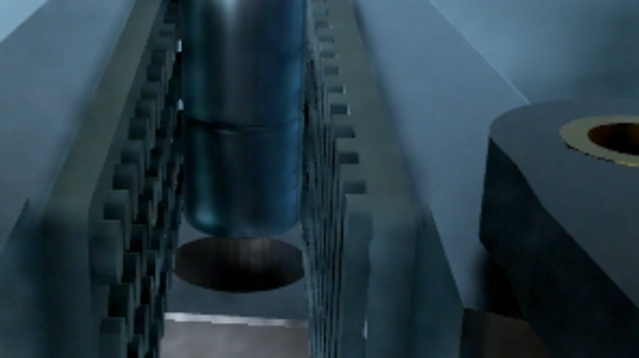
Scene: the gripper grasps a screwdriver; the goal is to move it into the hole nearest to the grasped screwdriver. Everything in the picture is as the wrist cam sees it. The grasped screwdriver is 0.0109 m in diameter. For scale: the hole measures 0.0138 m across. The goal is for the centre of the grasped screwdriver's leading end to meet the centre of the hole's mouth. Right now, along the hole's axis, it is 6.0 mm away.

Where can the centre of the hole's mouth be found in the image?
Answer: x=239, y=262
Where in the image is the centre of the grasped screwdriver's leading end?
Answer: x=241, y=217
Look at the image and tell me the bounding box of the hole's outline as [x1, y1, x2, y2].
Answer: [168, 234, 309, 292]
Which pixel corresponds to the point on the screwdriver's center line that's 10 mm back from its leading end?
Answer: x=242, y=113
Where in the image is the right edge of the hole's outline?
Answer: x=310, y=263
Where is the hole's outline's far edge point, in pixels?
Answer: x=240, y=234
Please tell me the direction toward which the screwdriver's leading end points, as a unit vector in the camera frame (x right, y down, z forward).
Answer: [-0.02, 0.87, 0.49]
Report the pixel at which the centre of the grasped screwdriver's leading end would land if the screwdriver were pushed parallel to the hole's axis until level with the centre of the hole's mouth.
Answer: x=240, y=275
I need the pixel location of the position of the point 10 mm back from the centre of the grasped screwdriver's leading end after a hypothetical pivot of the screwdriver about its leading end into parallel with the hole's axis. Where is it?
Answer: x=244, y=113
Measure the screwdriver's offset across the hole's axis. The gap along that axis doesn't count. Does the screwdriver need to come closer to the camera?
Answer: No.
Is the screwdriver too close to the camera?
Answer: Yes.
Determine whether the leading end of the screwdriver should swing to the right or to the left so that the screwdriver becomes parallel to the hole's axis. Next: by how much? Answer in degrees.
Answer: 1 degree left
